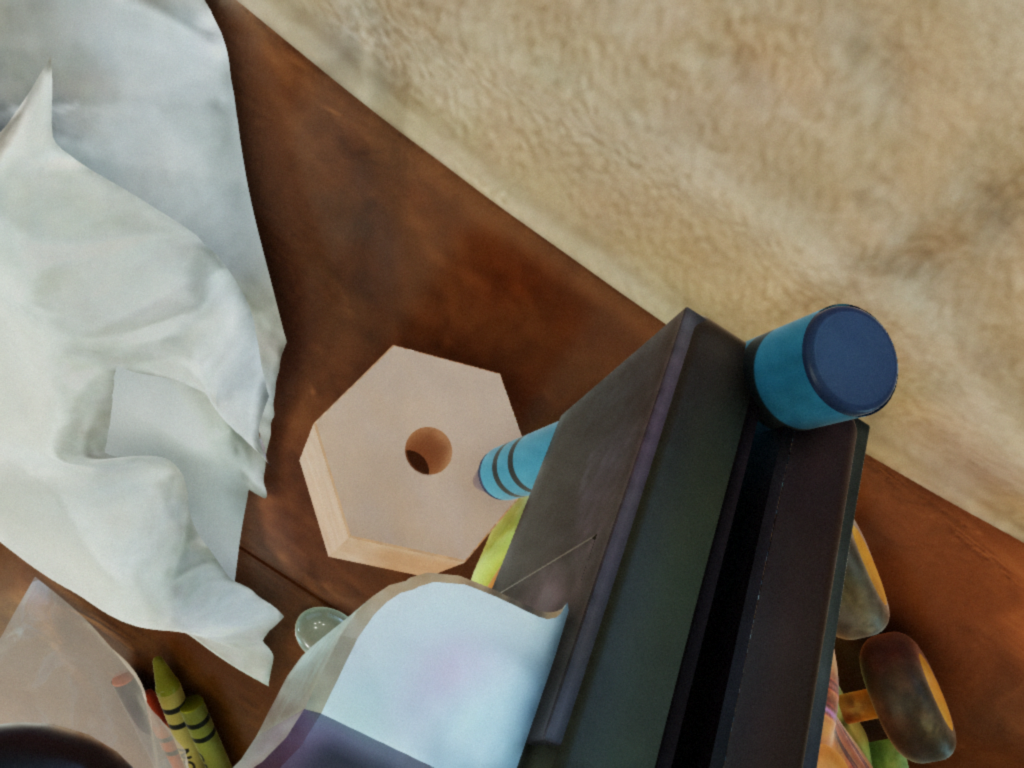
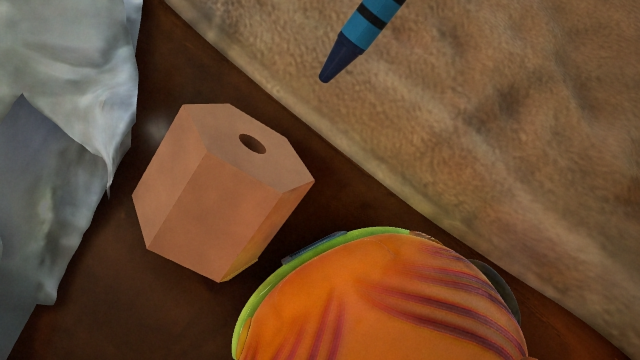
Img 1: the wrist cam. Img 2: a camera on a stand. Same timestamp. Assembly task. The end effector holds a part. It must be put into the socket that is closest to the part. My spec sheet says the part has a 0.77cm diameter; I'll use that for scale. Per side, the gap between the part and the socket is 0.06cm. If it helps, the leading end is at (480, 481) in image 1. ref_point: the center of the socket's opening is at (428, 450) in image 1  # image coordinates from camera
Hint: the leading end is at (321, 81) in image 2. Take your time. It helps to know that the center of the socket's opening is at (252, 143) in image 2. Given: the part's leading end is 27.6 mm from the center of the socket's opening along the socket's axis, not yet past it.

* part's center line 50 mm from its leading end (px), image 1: (621, 434)
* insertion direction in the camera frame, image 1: [-0.29, 0.28, 0.92]
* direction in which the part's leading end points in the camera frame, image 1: [-0.32, 0.20, 0.93]
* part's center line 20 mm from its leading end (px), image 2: (375, 12)
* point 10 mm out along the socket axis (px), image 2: (271, 115)
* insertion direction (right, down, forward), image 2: [-0.56, 0.74, 0.37]
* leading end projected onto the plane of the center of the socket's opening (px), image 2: (263, 166)
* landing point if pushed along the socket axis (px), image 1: (440, 508)
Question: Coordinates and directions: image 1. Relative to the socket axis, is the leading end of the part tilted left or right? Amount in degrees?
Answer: left, 2 degrees
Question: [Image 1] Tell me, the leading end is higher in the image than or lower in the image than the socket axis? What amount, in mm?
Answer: lower, 11 mm
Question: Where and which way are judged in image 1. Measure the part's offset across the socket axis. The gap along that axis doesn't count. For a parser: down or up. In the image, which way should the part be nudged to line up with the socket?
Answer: up
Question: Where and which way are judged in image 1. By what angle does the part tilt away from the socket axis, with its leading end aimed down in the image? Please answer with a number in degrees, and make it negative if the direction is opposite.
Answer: -5
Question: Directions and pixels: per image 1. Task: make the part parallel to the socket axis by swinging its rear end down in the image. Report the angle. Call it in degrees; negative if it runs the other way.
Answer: -5
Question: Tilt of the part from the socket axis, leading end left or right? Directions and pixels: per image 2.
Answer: left
